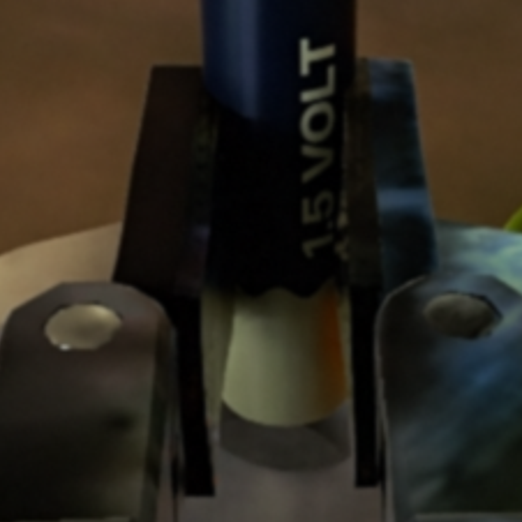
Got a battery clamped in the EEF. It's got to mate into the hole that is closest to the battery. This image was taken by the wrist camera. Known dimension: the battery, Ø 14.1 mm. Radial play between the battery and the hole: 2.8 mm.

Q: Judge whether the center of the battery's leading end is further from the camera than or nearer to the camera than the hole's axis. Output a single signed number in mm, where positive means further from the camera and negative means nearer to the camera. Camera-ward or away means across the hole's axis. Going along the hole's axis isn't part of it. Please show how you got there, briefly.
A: Leading end at (285, 394), hole at (283, 405)
Gap along the axis ≈ 2.2 mm
Pushed straight in, it lands at (282, 409)
Its miss has a component of 4.1 px nearer to the camera
Scale that way ≈ 6.29 px/mm
Offset = 4.1 / 6.29 = 0.7 mm
Answer: -0.7
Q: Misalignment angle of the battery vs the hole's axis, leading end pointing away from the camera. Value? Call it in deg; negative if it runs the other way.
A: -3
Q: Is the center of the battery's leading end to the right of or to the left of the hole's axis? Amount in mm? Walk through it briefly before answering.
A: Leading end at (285, 394), hole at (283, 405)
Gap along the axis ≈ 2.2 mm
Pushed straight in, it lands at (282, 409)
Its miss has a component of 0.2 px to the left
Scale that way ≈ 9.26 px/mm
Offset = 0.2 / 9.26 = 0.0 mm
Answer: 0.0 mm
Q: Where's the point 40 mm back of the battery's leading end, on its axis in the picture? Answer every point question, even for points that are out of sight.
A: (279, 50)
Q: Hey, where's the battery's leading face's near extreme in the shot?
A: (276, 436)
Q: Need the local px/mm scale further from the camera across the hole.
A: 6.3
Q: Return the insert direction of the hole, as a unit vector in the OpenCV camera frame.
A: [-0.18, 0.79, 0.59]
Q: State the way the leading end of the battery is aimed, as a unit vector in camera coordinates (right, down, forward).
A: [-0.01, 0.84, 0.55]
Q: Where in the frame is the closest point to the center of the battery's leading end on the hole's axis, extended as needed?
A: (286, 390)
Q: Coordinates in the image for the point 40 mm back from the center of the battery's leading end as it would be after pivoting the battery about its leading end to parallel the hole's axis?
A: (354, 69)
